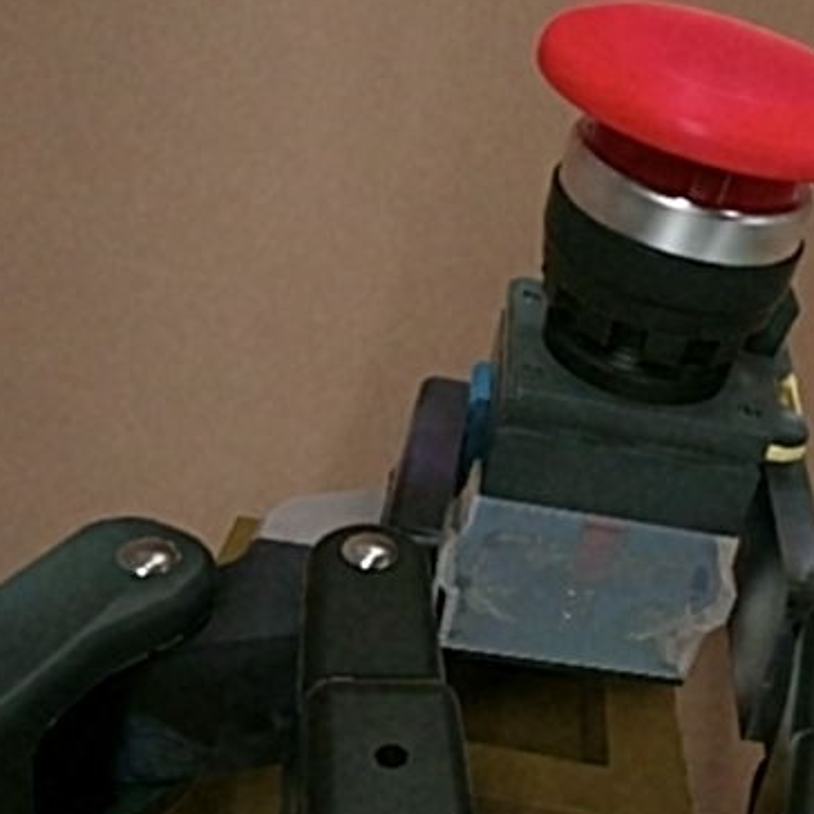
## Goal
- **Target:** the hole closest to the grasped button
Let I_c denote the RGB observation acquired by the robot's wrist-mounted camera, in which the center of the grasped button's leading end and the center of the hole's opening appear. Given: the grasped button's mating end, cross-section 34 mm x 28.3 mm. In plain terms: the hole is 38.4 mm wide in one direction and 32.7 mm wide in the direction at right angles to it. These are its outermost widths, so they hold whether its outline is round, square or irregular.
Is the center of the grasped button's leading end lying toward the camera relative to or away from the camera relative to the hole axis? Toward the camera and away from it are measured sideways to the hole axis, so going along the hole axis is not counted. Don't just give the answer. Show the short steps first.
Leading end at x=557, y=602, hole at x=464, y=659
Gap along the axis ≈ 6.6 mm
Pushed straight in, it lands at x=545, y=642
Its miss has a component of 38.8 px away from the camera
Scale that way ≈ 4.18 px/mm
Offset = 38.8 / 4.18 = 9.3 mm
Answer: away
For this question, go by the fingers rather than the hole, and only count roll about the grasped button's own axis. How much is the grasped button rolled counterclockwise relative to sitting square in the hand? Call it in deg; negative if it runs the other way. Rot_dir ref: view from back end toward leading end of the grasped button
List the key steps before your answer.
Across its leading end, its midline runs from x=441, y=585 to x=669, y=619
Square in the fingers, that would run from x=441, y=580 to x=670, y=624
So it's rolled about 4° counterclockwise
Answer: 4
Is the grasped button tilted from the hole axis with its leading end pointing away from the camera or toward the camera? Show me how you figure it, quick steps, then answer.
If it were straight, the grasped button would be seen about 59° from end-on
It's seen about 49° from end-on
Its back end leans 59 - 49 = 10° toward the camera, so its leading end points away from the camera
Answer: away
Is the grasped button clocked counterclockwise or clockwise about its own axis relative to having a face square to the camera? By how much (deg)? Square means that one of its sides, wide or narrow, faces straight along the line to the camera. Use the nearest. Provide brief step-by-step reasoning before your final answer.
Across its leading end, its midline runs from x=441, y=585 to x=669, y=619
Square to the camera, that would run from x=445, y=569 to x=669, y=636
So it's rolled about 12° counterclockwise
Answer: counterclockwise, 12°
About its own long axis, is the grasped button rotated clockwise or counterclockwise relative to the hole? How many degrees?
counterclockwise, 3°
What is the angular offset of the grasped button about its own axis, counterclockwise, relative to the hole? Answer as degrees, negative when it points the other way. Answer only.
3
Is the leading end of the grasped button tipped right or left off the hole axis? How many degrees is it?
right, 1°
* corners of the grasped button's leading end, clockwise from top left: x=447, y=519, x=661, y=554, x=679, y=694, x=433, y=661
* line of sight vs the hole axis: 56°
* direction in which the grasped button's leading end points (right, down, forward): [-0.28, 0.83, 0.49]
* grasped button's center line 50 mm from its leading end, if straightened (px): x=665, y=265
